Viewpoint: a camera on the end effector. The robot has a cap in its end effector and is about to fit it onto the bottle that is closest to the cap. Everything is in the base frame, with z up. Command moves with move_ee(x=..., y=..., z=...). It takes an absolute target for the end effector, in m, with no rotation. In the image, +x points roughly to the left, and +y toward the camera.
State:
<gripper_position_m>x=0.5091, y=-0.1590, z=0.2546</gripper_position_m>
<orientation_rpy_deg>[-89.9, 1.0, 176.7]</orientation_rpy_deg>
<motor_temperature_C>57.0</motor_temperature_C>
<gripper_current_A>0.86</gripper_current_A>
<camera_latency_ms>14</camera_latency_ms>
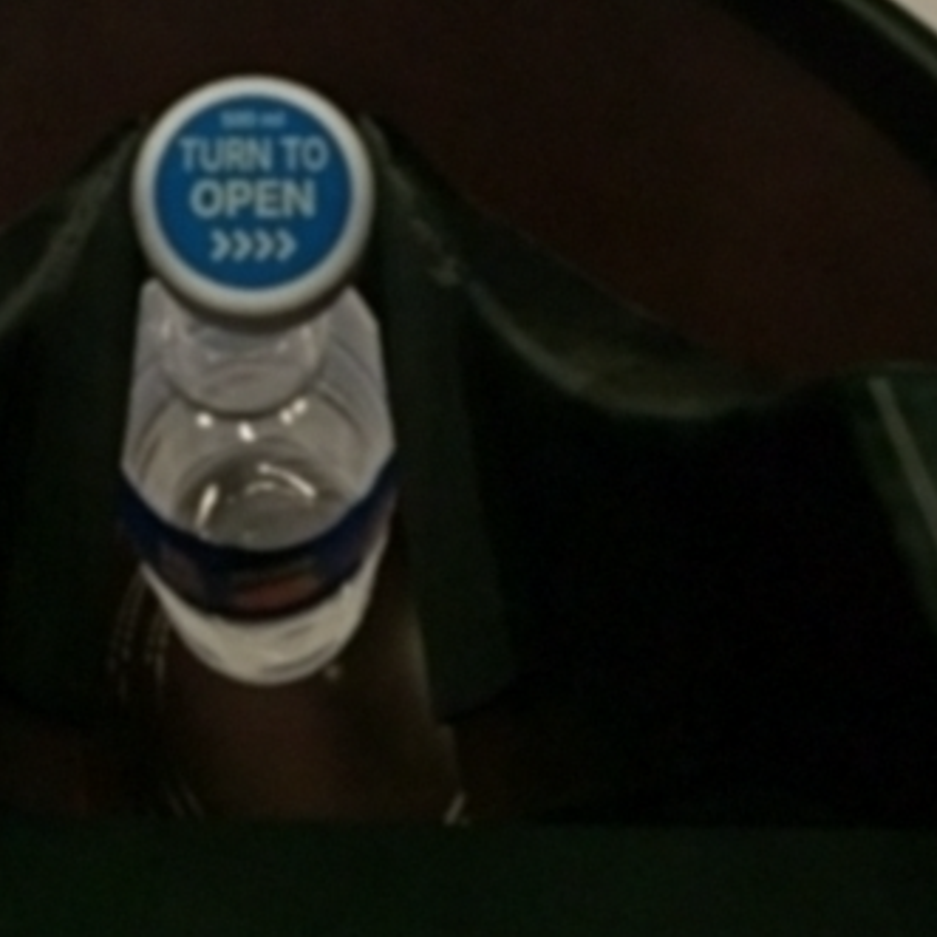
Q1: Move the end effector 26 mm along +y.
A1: move_ee(x=0.5091, y=-0.1330, z=0.2546)
